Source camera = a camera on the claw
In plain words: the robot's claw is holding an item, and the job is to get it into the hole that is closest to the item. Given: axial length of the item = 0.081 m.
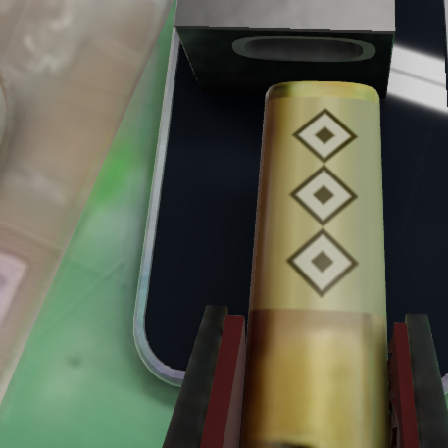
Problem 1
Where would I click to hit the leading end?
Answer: (322, 90)
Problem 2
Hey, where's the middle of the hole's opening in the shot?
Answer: (303, 49)
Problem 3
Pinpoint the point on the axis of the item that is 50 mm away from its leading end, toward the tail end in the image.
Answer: (316, 341)
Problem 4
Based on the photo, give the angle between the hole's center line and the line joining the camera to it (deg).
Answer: 66°
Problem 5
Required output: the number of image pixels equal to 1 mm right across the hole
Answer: 4.4
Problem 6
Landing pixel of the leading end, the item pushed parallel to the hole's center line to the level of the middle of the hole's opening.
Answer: (324, 38)
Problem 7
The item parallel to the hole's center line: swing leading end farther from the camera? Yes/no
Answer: No
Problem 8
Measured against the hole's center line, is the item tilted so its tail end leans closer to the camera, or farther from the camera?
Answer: Closer
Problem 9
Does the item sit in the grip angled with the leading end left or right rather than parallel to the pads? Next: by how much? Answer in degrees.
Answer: 0°
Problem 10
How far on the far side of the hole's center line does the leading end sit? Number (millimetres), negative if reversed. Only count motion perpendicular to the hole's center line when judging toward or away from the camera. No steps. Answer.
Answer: -6.2
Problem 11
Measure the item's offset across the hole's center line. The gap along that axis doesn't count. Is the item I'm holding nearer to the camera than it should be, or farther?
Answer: It's nearer than it should be.
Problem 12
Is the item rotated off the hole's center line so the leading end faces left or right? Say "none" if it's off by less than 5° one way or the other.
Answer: none
